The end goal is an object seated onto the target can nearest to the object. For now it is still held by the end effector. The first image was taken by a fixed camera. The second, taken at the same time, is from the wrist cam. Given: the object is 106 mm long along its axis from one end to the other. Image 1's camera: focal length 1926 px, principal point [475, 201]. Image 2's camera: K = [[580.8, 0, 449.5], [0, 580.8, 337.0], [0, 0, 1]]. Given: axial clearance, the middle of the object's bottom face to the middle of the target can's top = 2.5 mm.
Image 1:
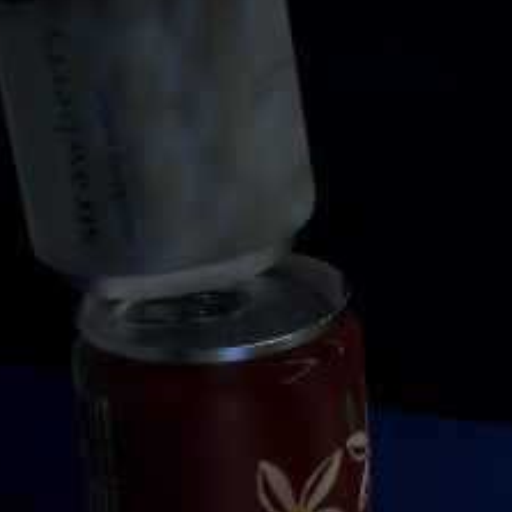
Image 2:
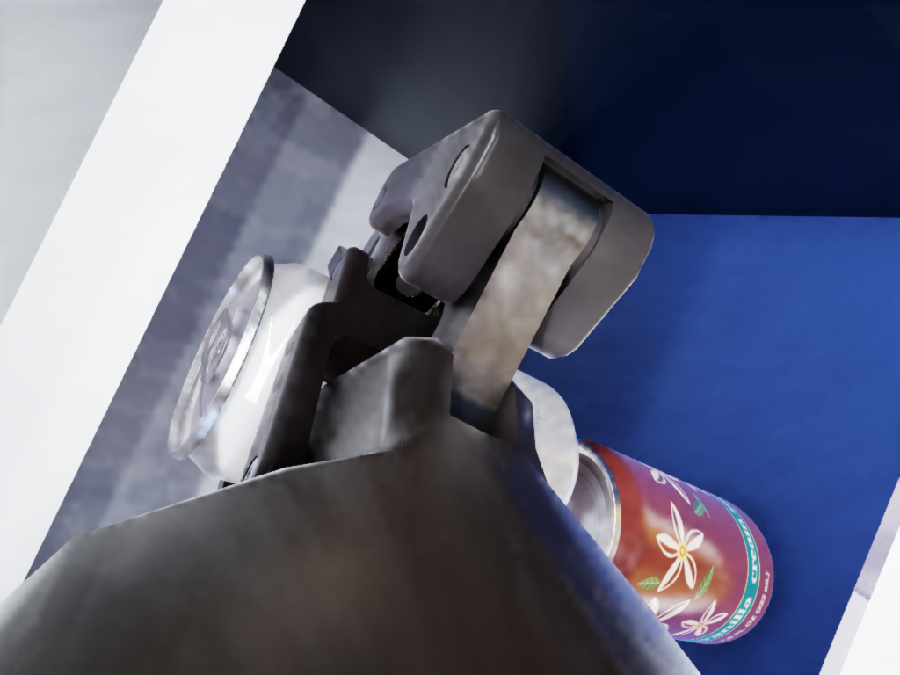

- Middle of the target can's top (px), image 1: [214, 295]
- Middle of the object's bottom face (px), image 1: [182, 259]
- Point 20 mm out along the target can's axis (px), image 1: [207, 200]
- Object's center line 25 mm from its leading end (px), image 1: [161, 142]
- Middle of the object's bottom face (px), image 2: [527, 470]
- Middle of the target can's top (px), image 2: [543, 517]
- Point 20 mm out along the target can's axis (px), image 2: [499, 504]
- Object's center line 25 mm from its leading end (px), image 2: [469, 448]
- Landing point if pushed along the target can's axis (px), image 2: [532, 472]
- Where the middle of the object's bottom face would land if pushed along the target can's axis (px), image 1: [182, 270]
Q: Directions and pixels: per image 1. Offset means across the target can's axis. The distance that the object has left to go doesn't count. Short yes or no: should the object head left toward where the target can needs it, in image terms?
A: No
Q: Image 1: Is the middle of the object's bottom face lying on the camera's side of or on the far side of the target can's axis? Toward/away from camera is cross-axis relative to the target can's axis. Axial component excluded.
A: Far side
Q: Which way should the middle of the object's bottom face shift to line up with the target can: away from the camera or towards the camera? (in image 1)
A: Towards
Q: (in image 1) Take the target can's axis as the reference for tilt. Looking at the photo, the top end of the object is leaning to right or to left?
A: left
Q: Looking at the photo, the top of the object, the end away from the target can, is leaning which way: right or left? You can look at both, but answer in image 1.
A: left
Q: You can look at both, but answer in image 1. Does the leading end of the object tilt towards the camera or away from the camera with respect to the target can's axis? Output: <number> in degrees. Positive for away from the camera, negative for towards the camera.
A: -3
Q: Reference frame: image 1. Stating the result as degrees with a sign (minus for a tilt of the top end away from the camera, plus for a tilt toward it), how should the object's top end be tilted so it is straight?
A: +3°
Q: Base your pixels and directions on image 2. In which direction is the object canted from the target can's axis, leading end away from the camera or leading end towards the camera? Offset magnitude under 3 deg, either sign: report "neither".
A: Towards
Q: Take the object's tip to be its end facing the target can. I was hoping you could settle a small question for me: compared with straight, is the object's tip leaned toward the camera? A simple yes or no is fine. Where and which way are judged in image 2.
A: Yes
